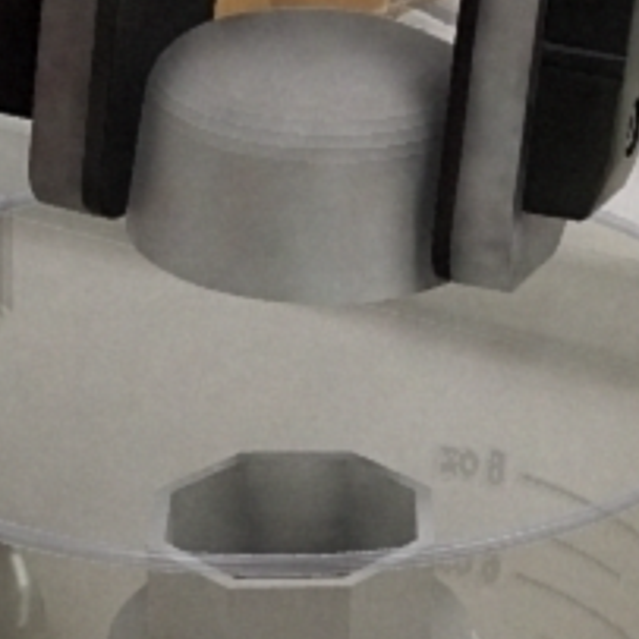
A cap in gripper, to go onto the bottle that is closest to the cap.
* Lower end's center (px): (314, 222)
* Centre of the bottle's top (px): (294, 515)
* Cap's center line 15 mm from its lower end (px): (320, 63)
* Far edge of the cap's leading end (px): (315, 150)
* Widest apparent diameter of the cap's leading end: 372 px
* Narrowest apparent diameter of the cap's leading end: 153 px
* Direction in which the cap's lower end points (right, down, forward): [-0.11, 0.92, 0.38]
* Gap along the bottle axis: 25.3 mm
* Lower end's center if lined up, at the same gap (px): (297, 252)
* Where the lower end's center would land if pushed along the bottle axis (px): (310, 478)
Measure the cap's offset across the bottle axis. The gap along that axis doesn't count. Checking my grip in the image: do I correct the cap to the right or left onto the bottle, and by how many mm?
Left, 1.4 mm
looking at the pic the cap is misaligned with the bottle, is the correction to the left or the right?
to the left
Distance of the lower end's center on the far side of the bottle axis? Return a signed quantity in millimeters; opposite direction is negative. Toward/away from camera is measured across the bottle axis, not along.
7.0
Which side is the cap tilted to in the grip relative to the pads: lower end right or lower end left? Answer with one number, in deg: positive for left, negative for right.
0
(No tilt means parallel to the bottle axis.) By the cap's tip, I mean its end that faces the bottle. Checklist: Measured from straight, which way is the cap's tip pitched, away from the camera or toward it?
The tip is pitched 3° away from the camera.
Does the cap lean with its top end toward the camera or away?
toward
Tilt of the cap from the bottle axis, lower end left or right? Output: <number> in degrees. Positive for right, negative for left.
-1
